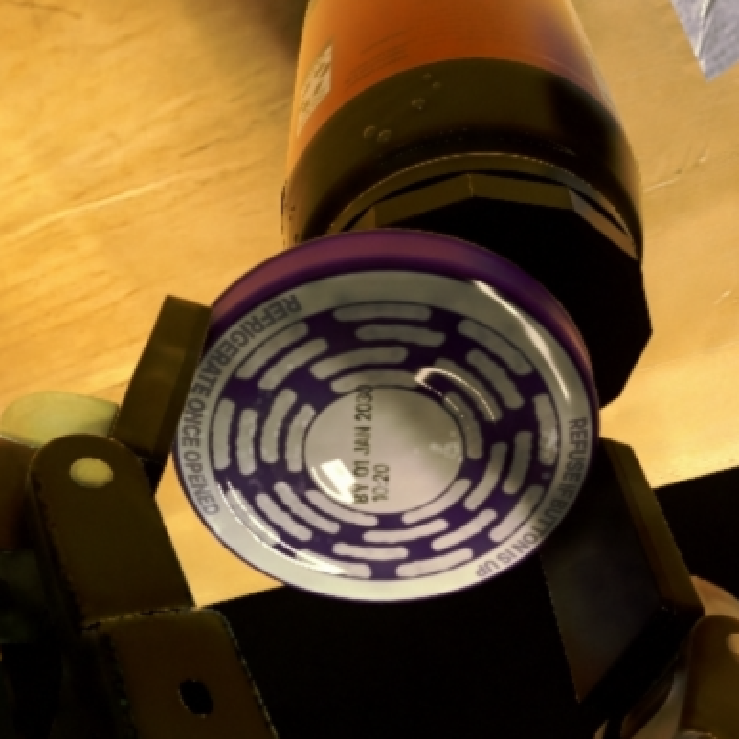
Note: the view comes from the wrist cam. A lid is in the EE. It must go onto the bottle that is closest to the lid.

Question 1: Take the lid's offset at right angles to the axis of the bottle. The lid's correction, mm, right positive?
17 mm

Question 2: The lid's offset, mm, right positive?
-17 mm

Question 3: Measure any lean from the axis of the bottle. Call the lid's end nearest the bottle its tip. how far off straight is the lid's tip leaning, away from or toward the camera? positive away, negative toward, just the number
+11°

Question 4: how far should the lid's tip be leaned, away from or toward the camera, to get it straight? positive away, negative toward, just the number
-11°
